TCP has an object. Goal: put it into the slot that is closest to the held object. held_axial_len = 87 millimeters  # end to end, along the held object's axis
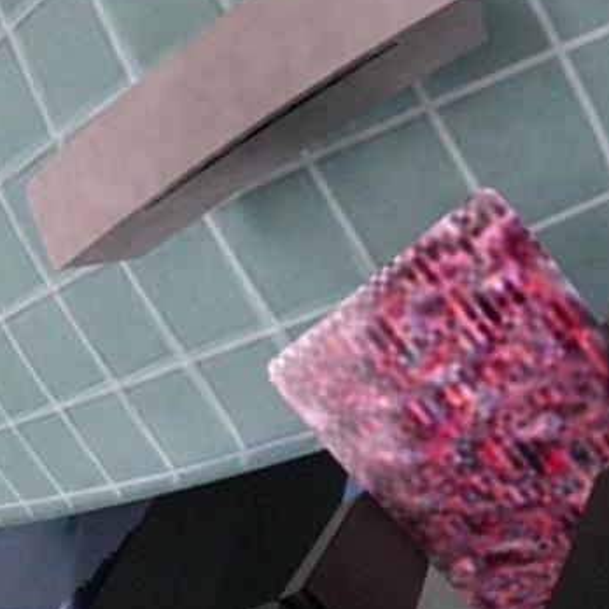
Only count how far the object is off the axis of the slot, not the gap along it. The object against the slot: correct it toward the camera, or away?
toward the camera
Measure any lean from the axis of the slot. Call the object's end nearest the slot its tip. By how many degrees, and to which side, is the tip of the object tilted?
12° to the left
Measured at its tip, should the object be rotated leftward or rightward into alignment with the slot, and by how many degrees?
Rightward, 12°
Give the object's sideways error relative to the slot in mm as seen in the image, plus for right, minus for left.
+4.8 mm
